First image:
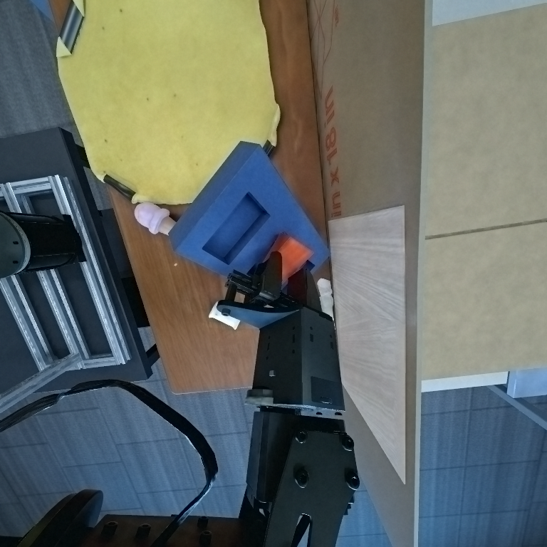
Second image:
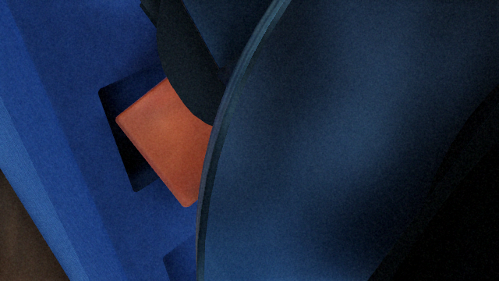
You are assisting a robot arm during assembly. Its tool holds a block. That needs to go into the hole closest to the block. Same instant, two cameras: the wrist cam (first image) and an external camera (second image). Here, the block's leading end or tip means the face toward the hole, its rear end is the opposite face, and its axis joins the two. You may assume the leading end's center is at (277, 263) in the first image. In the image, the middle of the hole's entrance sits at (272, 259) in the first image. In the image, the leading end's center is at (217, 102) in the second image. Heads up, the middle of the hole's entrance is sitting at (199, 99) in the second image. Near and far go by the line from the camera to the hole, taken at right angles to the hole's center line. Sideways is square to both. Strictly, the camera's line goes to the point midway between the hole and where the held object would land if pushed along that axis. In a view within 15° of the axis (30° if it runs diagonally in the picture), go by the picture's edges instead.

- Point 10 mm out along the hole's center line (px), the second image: (221, 102)

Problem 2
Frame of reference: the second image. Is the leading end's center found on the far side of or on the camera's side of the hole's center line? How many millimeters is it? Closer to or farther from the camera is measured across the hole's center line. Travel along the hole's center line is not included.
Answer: Far side, 0.3 mm
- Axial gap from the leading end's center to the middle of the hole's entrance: 8.2 mm

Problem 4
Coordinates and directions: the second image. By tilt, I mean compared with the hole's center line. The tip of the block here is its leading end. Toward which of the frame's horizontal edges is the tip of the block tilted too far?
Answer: Toward the bottom edge
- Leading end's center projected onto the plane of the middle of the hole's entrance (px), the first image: (272, 259)
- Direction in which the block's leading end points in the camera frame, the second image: [-0.57, 0.19, 0.80]

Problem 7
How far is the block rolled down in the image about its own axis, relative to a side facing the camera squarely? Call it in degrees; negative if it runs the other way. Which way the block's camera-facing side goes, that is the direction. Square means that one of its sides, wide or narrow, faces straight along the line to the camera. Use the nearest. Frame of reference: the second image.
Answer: 14
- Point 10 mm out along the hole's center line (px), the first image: (277, 264)
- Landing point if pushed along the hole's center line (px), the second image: (199, 99)
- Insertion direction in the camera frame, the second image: [-0.70, -0.16, 0.70]
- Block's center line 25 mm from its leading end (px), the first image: (285, 271)

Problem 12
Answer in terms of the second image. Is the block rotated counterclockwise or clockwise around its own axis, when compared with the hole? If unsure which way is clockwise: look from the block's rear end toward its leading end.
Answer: Counterclockwise

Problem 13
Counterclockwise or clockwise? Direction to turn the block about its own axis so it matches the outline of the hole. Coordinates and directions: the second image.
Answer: Clockwise
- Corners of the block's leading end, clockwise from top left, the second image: (110, 120), (246, 13), (298, 88), (184, 208)

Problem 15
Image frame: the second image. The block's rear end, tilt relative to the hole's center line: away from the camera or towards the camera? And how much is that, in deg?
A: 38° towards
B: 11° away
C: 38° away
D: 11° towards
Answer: D

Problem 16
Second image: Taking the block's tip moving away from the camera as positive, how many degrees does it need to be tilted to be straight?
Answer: -11°

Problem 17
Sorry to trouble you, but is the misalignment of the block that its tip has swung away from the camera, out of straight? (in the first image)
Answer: Yes

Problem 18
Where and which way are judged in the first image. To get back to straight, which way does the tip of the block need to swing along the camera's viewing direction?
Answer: Toward the camera
